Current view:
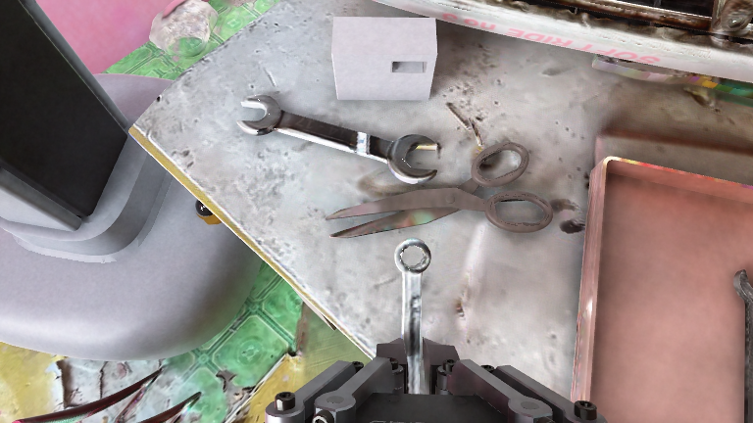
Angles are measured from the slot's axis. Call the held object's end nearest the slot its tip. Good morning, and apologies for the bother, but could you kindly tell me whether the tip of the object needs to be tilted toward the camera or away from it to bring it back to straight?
Away

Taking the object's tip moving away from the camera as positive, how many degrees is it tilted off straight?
-26°

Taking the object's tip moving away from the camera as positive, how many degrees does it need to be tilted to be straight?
26°

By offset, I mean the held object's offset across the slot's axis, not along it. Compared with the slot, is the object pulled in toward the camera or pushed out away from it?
Pulled in

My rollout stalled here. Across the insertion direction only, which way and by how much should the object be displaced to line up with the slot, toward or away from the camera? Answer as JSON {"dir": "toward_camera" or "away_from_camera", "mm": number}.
{"dir": "away_from_camera", "mm": 13.4}

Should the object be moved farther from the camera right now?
Yes
